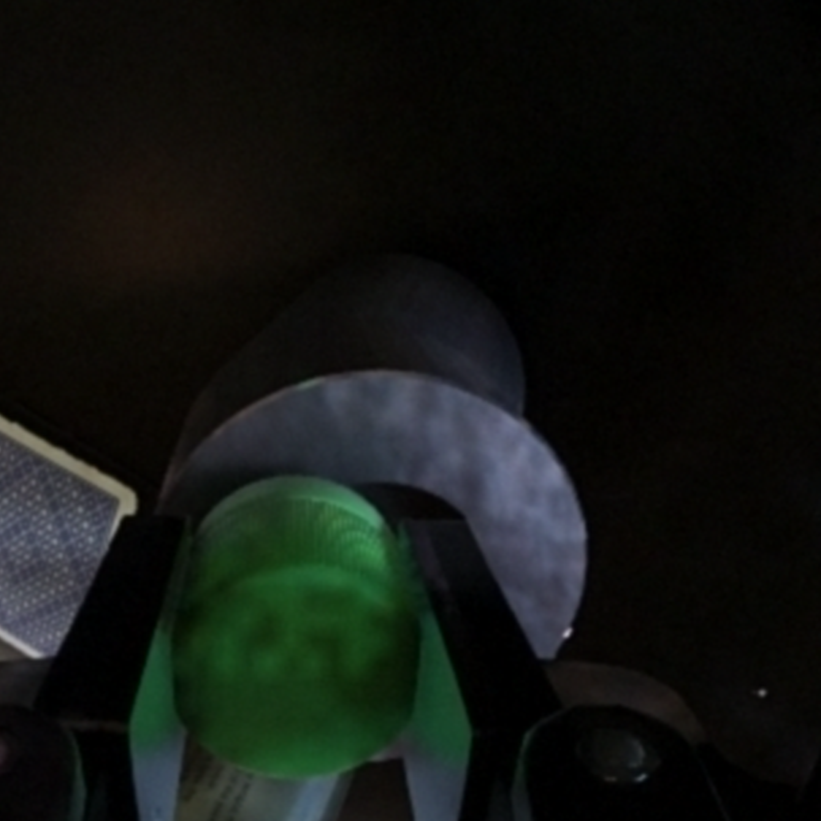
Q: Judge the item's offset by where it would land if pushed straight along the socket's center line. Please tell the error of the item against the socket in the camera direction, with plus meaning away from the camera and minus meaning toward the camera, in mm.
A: -6.4 mm
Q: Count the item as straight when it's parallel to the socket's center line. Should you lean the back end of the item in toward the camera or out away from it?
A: away
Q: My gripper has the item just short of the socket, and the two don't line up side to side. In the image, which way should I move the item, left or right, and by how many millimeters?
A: Right, 8.9 mm
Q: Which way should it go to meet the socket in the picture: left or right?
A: Right
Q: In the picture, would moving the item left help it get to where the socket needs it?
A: No
